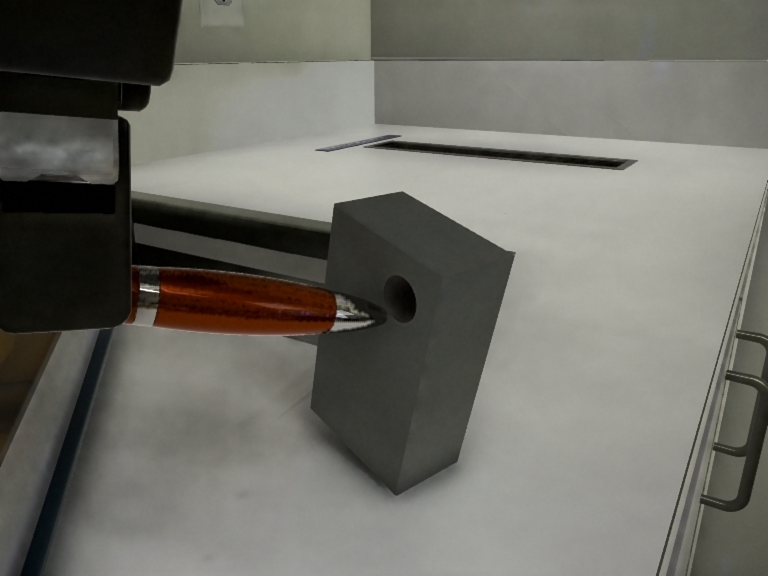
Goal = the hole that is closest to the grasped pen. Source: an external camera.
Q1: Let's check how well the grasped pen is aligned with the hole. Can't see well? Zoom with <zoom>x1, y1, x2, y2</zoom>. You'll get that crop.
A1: <zoom>180, 200, 440, 460</zoom>
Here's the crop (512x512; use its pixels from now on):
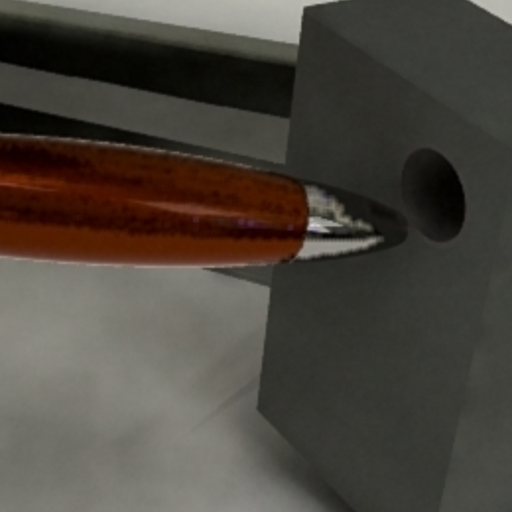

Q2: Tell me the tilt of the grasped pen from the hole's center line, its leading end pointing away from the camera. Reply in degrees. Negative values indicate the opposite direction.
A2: -5

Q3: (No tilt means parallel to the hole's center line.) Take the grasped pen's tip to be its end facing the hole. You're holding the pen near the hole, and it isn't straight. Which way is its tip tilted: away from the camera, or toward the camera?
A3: toward

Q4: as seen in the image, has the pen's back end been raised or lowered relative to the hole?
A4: it's been raised.

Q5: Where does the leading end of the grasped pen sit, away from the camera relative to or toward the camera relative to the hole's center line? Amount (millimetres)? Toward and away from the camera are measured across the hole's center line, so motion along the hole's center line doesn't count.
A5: 3 mm away

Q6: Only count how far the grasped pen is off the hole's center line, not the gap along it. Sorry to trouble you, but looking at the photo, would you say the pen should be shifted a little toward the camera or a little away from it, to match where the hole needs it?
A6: toward

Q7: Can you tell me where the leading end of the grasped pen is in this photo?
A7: (402, 229)

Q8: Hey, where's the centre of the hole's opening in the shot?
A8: (432, 195)

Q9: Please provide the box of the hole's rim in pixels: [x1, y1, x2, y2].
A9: [400, 147, 465, 242]

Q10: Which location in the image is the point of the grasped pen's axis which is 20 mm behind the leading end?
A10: (250, 216)

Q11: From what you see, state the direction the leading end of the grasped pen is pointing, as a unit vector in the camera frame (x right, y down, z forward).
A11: [0.87, 0.09, 0.49]

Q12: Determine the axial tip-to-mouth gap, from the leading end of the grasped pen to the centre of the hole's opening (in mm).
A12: 3

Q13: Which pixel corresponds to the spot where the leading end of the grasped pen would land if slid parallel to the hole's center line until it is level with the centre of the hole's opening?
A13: (422, 222)

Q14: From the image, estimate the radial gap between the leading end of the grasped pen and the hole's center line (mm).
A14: 4
